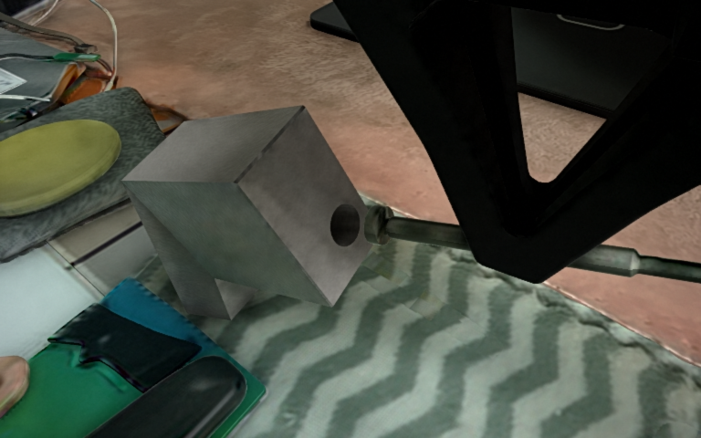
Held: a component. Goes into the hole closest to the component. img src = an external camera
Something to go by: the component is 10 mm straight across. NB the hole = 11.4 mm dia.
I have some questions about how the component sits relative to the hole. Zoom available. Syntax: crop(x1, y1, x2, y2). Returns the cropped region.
crop(300, 120, 500, 320)
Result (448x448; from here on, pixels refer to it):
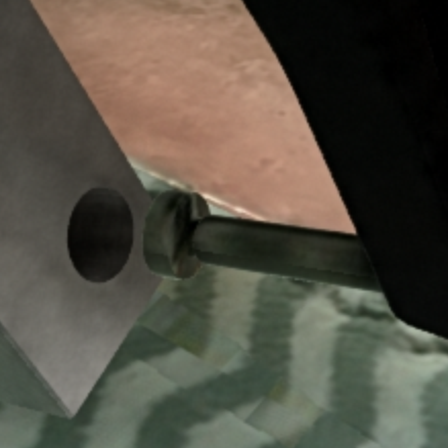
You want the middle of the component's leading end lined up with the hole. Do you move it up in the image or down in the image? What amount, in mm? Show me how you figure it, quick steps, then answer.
Leading end at (160, 231), hole at (101, 234)
Gap along the axis ≈ 6.9 mm
Pushed straight in, it lands at (115, 228)
Its miss has a component of 7.7 px up in the image
Scale that way ≈ 8.46 px/mm
Offset = 7.7 / 8.46 = 0.9 mm
So: Down, 0.9 mm
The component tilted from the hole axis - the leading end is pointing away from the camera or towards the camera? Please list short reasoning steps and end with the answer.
Leading end at (160, 231)
20 mm back along its center line: (321, 256)
If it were straight, that would be at (308, 244)
The difference has a component of 16.7 px away from the camera
At about 5.19 px/mm, that's 16.7 / 5.19 = 3.2 mm
Its rear end leans asin(3.2 / 20) = 9° that way, so its leading end points towards the camera
So: Towards
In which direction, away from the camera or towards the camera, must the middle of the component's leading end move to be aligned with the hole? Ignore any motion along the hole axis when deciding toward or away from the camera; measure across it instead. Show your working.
Leading end at (160, 231), hole at (101, 234)
Gap along the axis ≈ 6.9 mm
Pushed straight in, it lands at (115, 228)
Its miss has a component of 13.5 px away from the camera
Scale that way ≈ 5.71 px/mm
Offset = 13.5 / 5.71 = 2.4 mm
So: Towards
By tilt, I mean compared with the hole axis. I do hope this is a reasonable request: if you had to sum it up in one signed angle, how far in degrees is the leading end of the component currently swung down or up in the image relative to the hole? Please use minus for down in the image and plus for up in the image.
+3°
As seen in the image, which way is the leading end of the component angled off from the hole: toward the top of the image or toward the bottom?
top
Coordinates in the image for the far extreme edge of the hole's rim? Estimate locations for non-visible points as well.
(133, 237)
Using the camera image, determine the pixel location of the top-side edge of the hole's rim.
(105, 185)
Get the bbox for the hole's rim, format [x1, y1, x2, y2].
[67, 186, 133, 283]
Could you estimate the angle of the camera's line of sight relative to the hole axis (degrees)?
47°
